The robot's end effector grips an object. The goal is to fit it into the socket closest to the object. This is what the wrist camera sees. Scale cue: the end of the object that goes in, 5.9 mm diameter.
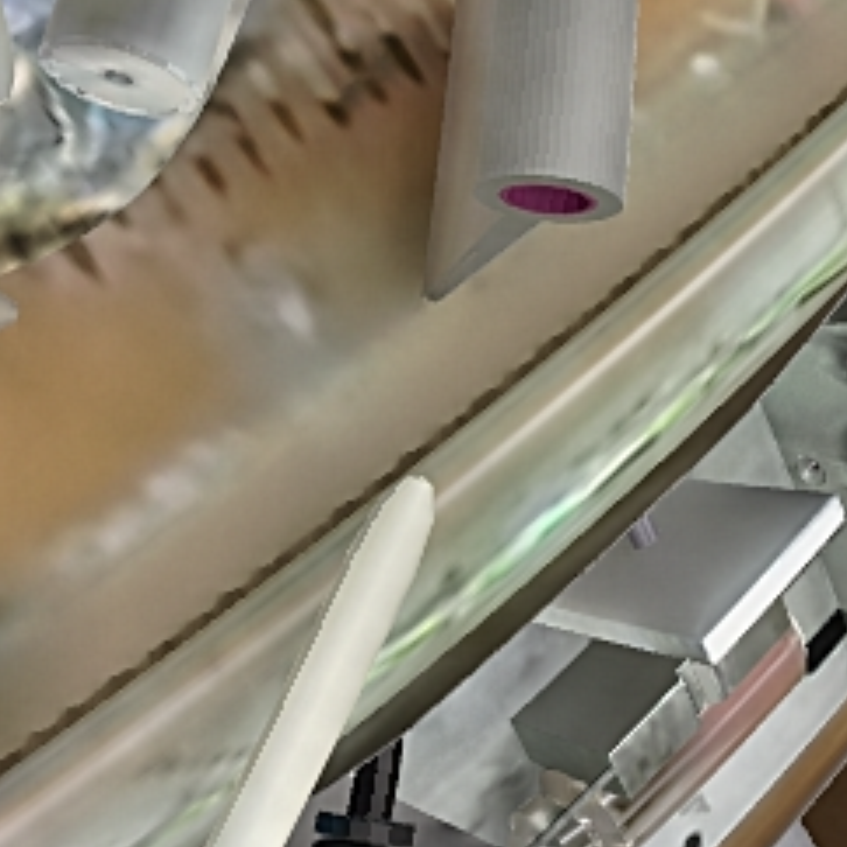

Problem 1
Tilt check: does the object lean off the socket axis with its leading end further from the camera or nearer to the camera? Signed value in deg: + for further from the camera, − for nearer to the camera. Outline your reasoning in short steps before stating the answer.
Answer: If it were straight, the object would be seen about 85° from end-on
It's seen about 90° from end-on
Its back end leans 90 - 85 = 5° further from the camera, so its leading end points nearer to the camera
Final answer: -5

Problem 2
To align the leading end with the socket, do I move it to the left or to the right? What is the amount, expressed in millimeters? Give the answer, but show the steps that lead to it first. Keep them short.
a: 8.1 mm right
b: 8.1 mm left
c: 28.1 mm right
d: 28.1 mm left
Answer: Leading end at [421, 476], socket at [547, 200]
Gap along the axis ≈ 27.9 mm
Pushed straight in, it lands at [462, 154]
Its miss has a component of 89.7 px to the left
Scale that way ≈ 11.06 px/mm
Offset = 89.7 / 11.06 = 8.1 mm
Final answer: a

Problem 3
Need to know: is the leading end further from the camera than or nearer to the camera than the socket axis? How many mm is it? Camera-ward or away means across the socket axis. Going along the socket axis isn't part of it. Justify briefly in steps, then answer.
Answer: Leading end at [421, 476], socket at [547, 200]
Gap along the axis ≈ 27.9 mm
Pushed straight in, it lands at [462, 154]
Its miss has a component of 36.2 px nearer to the camera
Scale that way ≈ 3.47 px/mm
Offset = 36.2 / 3.47 = 10.4 mm
Final answer: 10.4 mm nearer

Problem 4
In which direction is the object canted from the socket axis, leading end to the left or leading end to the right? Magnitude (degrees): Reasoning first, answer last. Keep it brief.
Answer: Leading end at [421, 476]
30 mm back along its center line: [268, 799]
If it were straight, that would be at [365, 835]
The difference has a component of 103.8 px to the left
At about 12.12 px/mm, that's 103.8 / 12.12 = 8.6 mm
Its back end leans asin(8.6 / 30) = 17° that way, so its leading end points to the right
Final answer: 17° right
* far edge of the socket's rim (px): [545, 212]
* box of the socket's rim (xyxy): [505, 186, 589, 212]
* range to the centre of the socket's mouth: 13.0 cm
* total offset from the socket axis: 13.2 mm
